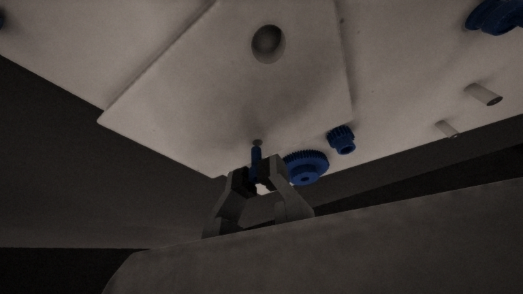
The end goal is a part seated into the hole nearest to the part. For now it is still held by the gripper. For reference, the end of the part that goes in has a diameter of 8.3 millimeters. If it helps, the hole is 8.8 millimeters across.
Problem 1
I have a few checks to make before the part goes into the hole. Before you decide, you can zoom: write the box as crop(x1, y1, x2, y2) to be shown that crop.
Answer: crop(200, 110, 300, 210)
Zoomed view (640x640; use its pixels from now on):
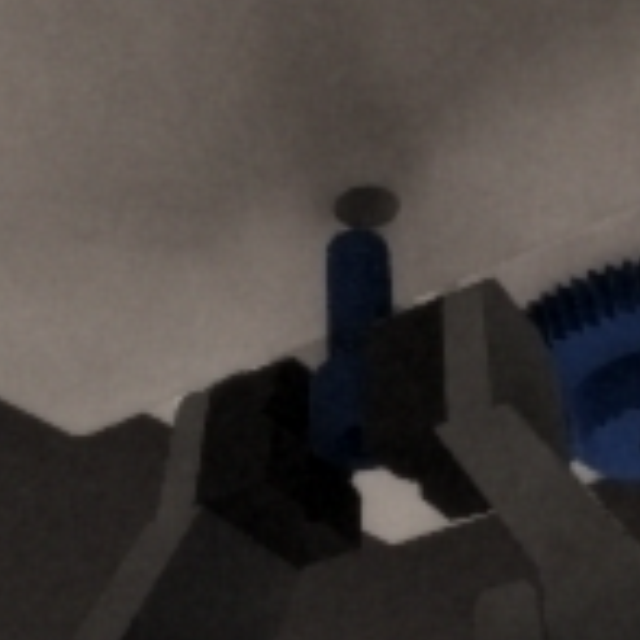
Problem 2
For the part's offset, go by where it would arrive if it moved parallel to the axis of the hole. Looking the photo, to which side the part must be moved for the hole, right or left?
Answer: Right
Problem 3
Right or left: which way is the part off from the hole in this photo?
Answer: It's off to the left.
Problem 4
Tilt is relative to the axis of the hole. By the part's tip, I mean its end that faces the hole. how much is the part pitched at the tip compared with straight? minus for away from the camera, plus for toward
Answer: -4°
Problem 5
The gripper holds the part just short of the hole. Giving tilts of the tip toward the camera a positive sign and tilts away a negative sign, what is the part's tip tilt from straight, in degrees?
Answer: -4°
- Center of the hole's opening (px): (367, 208)
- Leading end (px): (358, 249)
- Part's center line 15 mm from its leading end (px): (363, 342)
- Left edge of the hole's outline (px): (333, 211)
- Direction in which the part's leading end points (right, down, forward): [-0.07, -0.73, 0.68]
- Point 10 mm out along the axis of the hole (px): (372, 268)
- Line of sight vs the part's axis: 48°
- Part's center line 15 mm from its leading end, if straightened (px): (365, 347)
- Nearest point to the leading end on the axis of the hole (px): (370, 248)
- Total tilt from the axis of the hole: 4°
